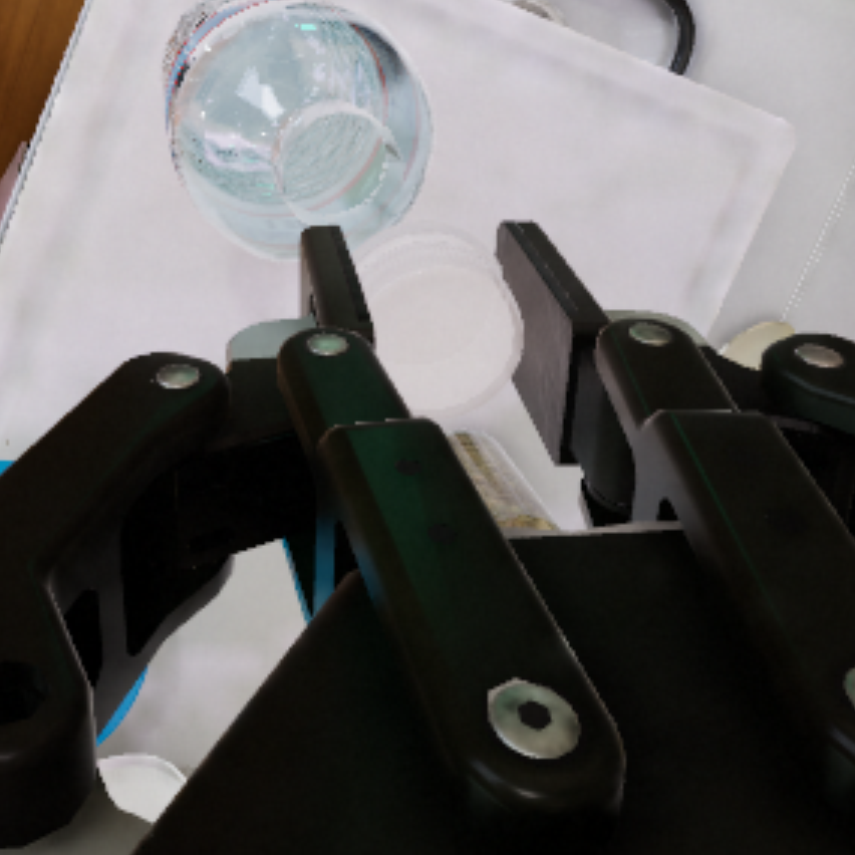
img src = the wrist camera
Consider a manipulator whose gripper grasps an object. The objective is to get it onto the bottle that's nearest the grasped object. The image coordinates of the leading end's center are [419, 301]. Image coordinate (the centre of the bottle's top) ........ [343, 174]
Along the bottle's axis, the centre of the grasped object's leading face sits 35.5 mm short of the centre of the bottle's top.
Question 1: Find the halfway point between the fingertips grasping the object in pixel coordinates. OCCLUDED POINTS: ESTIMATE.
[415, 276]

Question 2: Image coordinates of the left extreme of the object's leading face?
[332, 301]

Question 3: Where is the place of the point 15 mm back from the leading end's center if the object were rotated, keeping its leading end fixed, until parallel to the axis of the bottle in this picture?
[446, 332]

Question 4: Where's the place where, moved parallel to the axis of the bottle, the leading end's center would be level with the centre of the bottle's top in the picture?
[370, 243]

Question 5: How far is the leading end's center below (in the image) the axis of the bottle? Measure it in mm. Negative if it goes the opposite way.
14.0

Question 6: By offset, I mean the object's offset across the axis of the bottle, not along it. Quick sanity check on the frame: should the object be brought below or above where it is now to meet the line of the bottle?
Above

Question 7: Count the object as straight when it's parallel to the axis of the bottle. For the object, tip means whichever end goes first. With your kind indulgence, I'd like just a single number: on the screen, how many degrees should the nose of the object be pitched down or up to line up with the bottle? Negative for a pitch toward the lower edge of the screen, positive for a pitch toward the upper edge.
-9°

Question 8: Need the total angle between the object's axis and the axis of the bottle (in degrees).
10°
